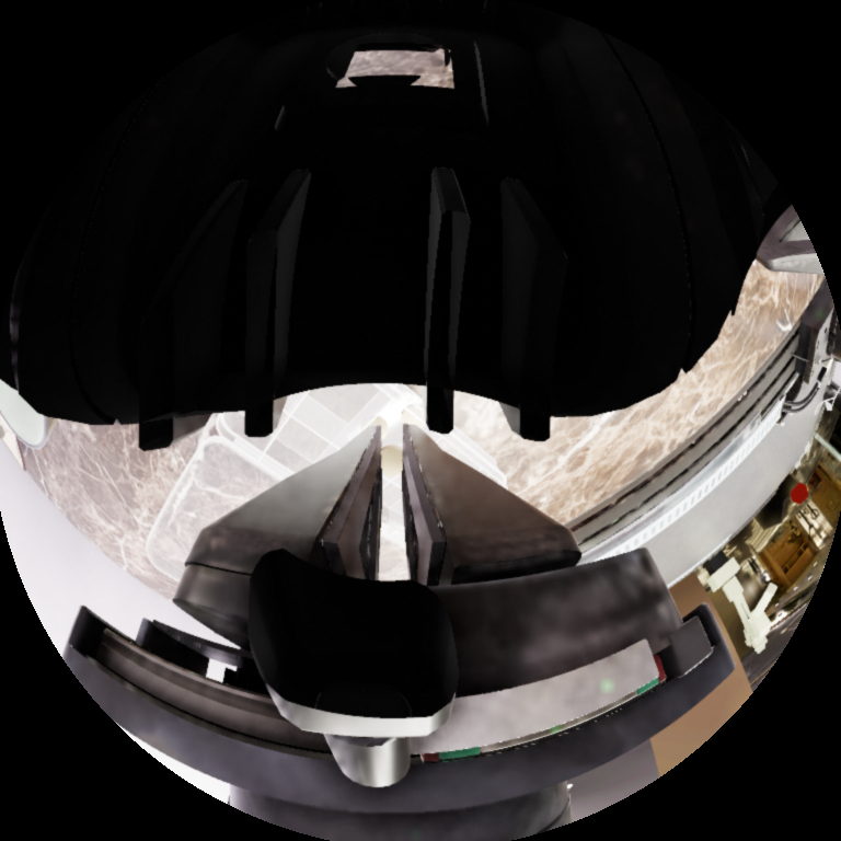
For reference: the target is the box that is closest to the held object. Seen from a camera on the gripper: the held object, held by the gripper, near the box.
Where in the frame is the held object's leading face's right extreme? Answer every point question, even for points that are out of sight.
[407, 457]
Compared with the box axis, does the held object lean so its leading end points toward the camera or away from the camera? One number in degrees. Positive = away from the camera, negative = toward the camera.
12
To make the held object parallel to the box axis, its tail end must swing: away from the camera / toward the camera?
Away
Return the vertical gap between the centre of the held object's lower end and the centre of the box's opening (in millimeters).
2.4 mm
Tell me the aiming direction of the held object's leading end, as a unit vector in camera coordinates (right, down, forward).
[-0.07, -0.33, 0.94]
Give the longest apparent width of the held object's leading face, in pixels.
30 px
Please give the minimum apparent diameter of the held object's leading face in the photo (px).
27 px
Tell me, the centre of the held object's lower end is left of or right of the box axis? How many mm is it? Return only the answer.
Right, 0.2 mm
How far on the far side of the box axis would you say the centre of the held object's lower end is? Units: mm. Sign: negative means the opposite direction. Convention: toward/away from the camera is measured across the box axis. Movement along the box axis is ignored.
4.5
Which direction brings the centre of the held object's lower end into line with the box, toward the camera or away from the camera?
Toward
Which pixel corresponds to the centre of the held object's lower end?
[391, 457]
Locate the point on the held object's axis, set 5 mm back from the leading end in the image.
[391, 463]
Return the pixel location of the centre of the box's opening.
[391, 444]
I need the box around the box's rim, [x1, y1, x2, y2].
[343, 400, 441, 480]
